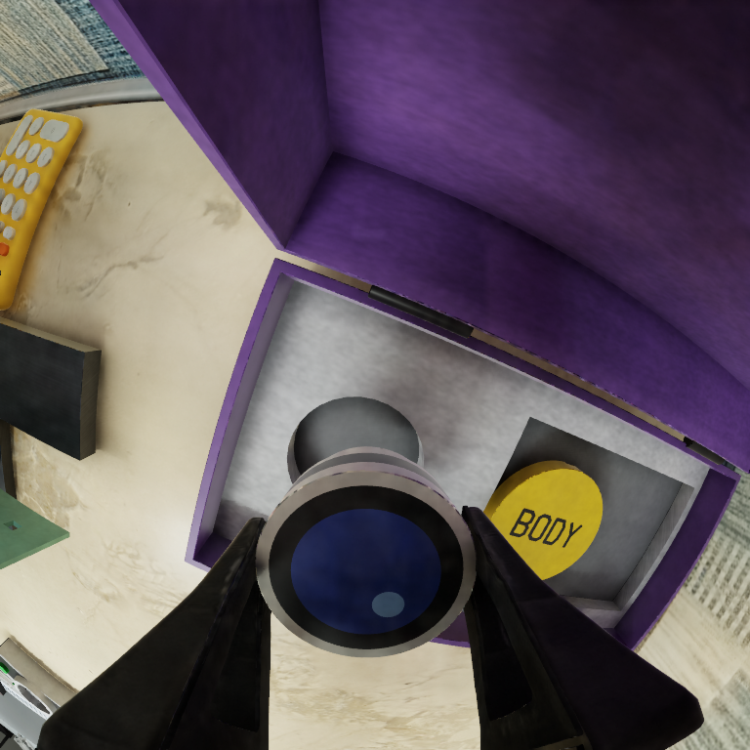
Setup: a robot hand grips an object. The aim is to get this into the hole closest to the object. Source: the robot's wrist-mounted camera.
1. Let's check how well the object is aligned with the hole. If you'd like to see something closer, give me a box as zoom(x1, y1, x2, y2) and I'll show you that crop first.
zoom(160, 340, 570, 750)
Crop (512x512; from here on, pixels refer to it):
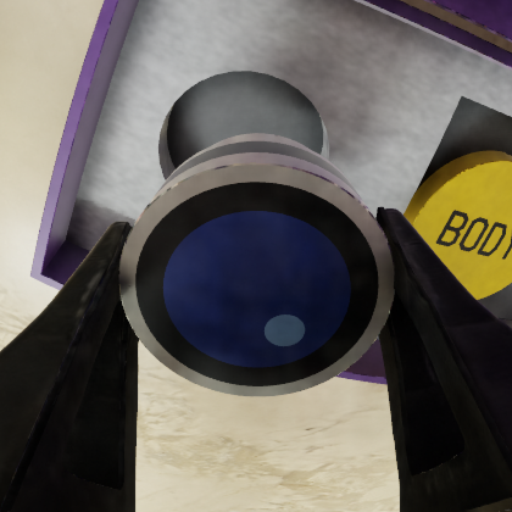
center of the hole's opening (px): (243, 155)
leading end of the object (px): (258, 216)
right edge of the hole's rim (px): (329, 157)
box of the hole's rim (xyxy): [158, 71, 328, 229]
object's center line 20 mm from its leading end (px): (257, 244)
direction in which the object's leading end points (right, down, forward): [-0.01, 0.02, 1.00]
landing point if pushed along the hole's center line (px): (258, 177)
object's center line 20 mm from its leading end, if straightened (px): (258, 255)

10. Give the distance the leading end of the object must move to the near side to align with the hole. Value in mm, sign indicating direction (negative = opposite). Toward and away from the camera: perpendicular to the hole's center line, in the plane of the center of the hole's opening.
8

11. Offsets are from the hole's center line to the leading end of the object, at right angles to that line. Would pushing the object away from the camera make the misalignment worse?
Yes

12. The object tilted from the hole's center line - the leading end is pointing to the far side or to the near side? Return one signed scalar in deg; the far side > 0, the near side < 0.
9

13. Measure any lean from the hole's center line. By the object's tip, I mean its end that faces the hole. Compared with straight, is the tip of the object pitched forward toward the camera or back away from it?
The tip is pitched back away from the camera.
